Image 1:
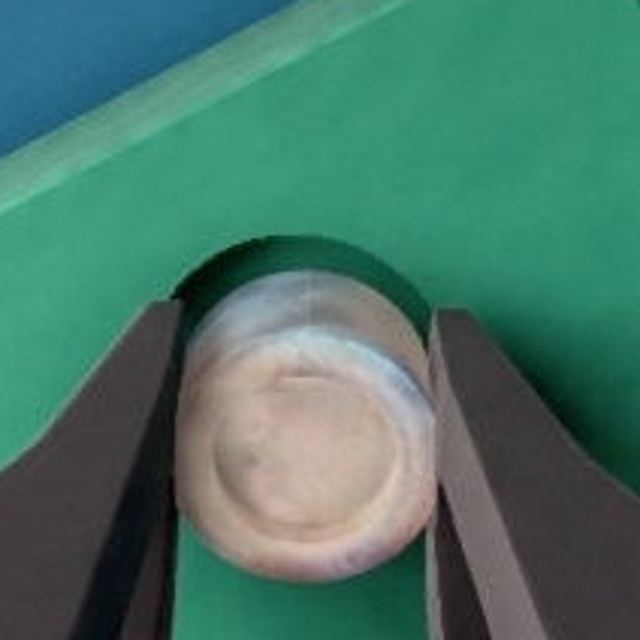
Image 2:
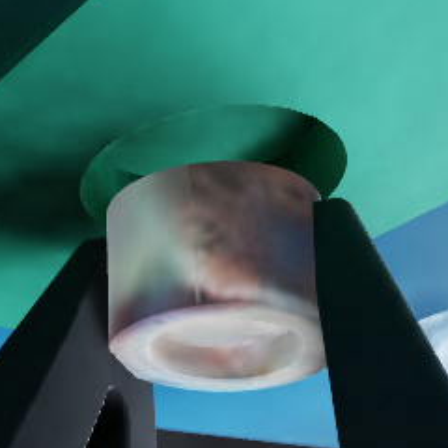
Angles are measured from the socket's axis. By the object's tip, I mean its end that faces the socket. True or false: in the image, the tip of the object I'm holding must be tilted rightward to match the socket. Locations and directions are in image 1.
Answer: True
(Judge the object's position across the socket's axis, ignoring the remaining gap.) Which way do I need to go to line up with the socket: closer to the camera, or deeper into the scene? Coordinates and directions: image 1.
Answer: Deeper into the scene.
